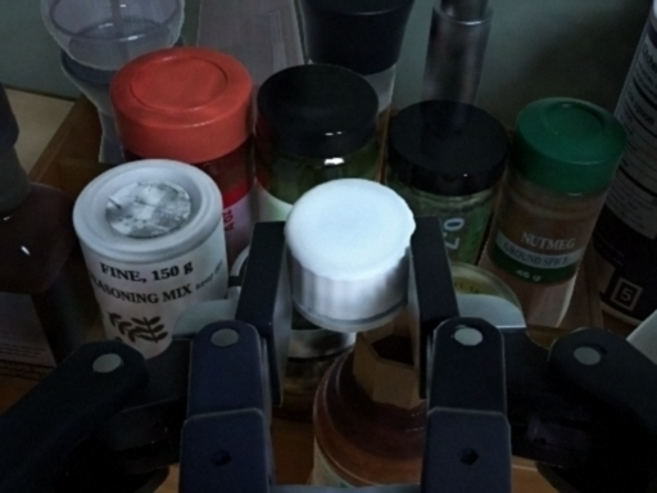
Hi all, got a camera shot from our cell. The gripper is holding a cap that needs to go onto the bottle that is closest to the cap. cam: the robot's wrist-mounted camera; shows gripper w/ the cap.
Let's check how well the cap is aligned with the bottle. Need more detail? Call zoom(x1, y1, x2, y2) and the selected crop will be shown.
zoom(160, 90, 490, 420)
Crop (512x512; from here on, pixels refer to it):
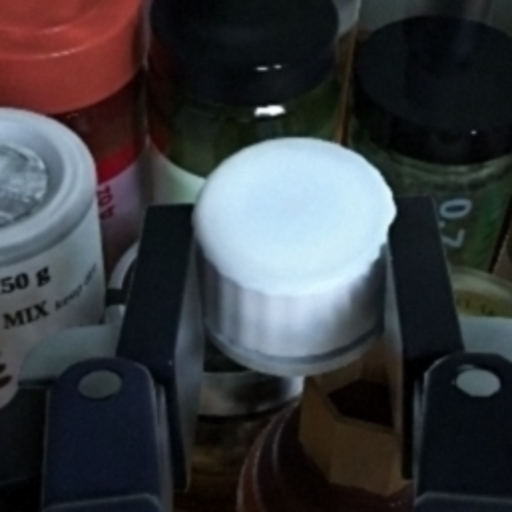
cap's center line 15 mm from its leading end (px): (293, 227)
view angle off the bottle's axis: 39°
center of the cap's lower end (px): (295, 290)
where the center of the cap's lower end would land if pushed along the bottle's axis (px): (290, 360)
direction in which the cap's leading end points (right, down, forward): [0.04, 0.61, 0.79]
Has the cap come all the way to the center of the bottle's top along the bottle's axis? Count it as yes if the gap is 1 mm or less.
no
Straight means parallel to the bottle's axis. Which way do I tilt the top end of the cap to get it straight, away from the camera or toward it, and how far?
Away from the camera, 7 degrees
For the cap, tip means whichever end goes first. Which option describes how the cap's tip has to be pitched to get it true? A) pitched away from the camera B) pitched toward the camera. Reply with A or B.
B
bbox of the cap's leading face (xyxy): [194, 212, 396, 377]
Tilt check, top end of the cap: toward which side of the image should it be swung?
Right
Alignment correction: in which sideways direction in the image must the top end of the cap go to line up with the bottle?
Right
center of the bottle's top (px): (381, 370)
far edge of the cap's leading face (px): (306, 212)
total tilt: 7°
